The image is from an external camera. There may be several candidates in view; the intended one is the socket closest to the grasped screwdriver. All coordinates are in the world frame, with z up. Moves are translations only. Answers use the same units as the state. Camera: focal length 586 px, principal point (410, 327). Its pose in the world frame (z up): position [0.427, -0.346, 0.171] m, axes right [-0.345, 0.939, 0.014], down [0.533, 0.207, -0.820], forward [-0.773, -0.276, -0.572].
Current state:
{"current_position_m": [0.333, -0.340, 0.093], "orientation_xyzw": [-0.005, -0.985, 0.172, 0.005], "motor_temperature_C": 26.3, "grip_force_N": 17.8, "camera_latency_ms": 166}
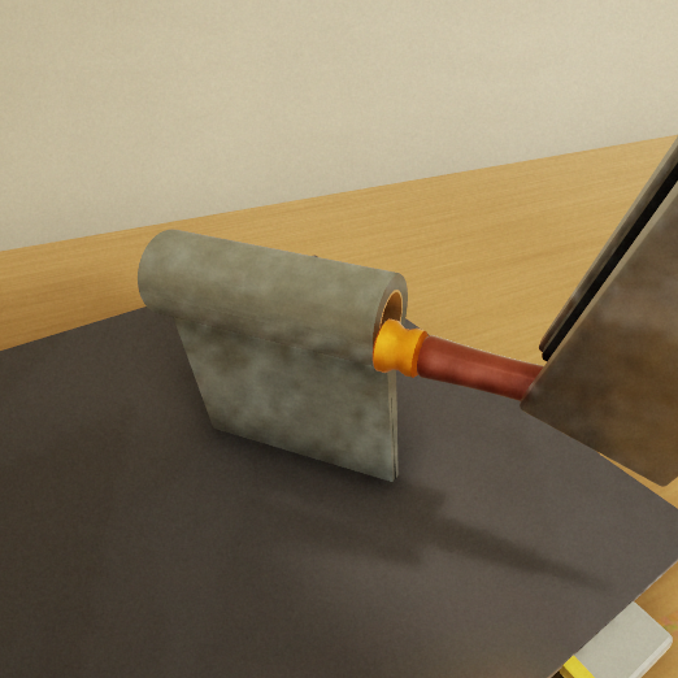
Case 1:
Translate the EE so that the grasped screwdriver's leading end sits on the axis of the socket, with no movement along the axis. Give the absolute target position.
[0.324, -0.340, 0.093]
